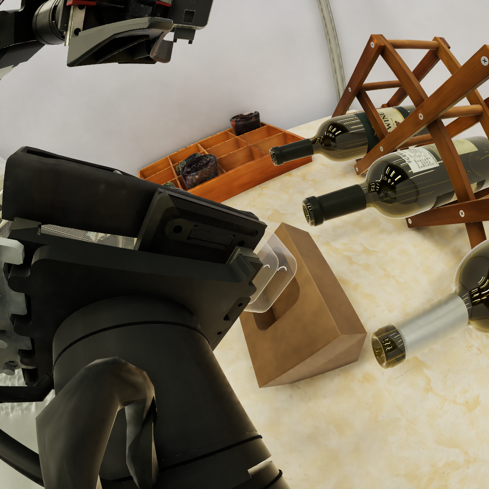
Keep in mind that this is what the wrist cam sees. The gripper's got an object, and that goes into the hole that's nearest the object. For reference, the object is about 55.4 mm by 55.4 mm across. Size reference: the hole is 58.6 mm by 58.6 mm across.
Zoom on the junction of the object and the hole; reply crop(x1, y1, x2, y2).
crop(160, 180, 370, 390)
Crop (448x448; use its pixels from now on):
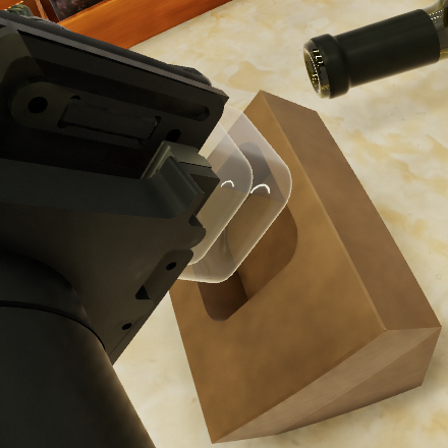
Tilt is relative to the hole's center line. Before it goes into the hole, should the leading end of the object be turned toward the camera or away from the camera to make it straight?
toward
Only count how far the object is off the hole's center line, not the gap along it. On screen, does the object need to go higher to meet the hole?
No
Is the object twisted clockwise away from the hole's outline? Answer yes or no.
No
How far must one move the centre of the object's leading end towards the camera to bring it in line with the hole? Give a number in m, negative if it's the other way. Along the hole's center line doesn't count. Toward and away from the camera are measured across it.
-0.0016
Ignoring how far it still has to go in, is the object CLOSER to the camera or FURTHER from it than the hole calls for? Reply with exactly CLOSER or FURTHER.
CLOSER
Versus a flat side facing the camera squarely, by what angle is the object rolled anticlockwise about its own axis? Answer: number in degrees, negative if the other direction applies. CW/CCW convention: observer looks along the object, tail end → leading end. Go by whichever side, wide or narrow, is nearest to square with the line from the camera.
-30.7
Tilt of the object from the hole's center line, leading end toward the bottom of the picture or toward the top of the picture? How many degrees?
Down, 1.2°
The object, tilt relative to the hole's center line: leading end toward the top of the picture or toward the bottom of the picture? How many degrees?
Down, 1.2°
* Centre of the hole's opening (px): [232, 231]
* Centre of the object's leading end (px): [231, 195]
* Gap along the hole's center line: 0.0053 m
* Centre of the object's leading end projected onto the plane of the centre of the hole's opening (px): [241, 197]
